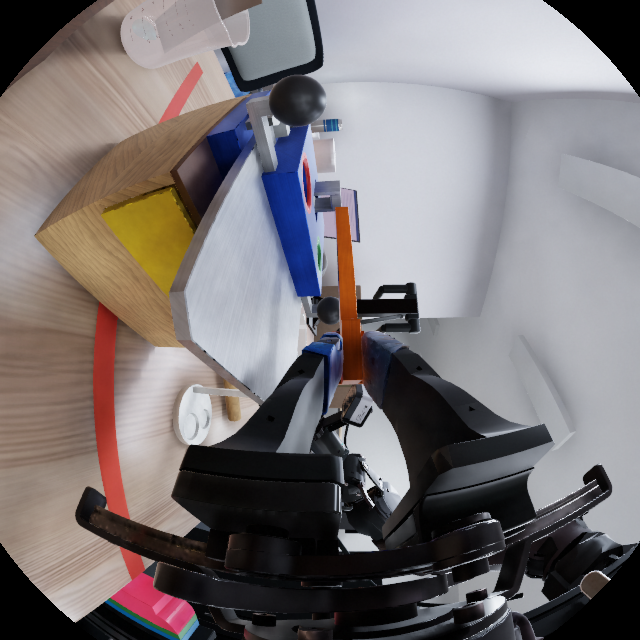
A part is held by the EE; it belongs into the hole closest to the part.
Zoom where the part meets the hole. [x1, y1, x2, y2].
[300, 160, 400, 260]
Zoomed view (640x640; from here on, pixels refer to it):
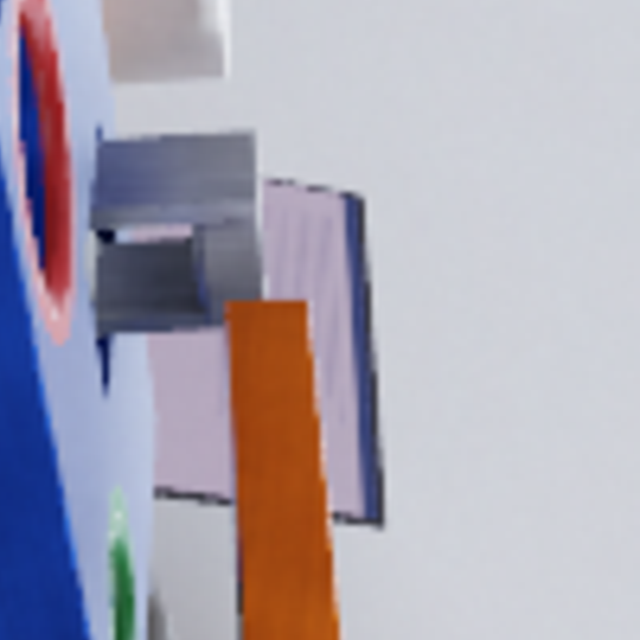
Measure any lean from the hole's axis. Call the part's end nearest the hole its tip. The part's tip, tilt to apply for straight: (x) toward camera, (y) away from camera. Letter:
y
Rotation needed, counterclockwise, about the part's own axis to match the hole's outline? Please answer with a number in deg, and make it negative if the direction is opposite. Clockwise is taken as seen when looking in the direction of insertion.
4
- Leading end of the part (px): (265, 313)
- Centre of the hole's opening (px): (140, 271)
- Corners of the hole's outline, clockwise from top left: (77, 235), (193, 227), (201, 307), (89, 313)
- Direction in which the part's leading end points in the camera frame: [-0.01, -0.95, 0.31]
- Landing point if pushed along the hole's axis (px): (264, 278)
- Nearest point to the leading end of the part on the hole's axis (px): (138, 306)
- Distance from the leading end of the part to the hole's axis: 12.3 mm
